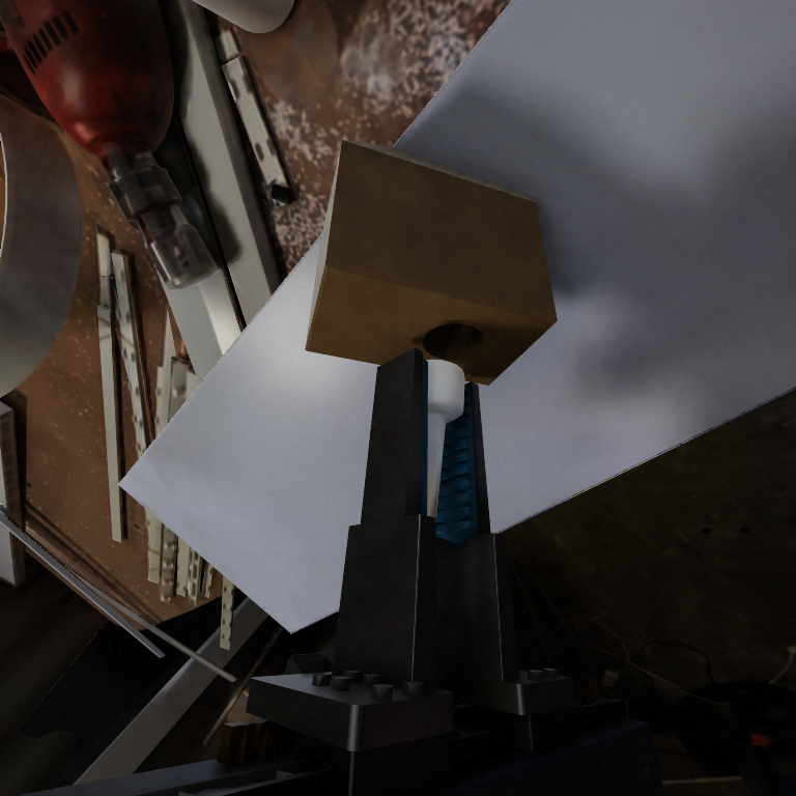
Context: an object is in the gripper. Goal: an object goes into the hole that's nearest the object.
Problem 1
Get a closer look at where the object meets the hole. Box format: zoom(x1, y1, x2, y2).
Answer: zoom(310, 260, 610, 560)
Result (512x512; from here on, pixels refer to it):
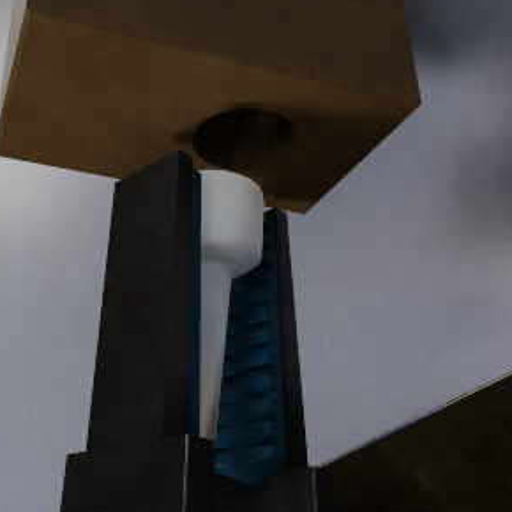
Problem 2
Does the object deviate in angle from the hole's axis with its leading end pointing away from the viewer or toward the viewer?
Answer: toward
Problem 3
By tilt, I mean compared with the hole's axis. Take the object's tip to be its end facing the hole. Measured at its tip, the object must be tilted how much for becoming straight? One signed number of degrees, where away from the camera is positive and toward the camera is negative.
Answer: +3°
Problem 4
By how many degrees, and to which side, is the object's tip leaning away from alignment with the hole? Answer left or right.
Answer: 3 degrees, right
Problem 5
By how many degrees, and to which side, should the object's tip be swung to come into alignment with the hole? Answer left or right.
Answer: 3 degrees, left
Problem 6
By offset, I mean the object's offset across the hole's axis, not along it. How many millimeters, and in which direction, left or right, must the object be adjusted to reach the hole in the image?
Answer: 6.5 mm, right
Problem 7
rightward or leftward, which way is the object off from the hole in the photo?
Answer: leftward
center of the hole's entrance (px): (244, 140)
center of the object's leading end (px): (212, 194)
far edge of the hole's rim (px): (244, 169)
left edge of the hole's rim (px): (191, 143)
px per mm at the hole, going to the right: 5.1
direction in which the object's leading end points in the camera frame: [0.08, -0.91, 0.41]
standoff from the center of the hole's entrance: 11.9 mm
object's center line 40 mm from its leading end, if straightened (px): (216, 400)
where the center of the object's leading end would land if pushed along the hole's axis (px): (211, 143)
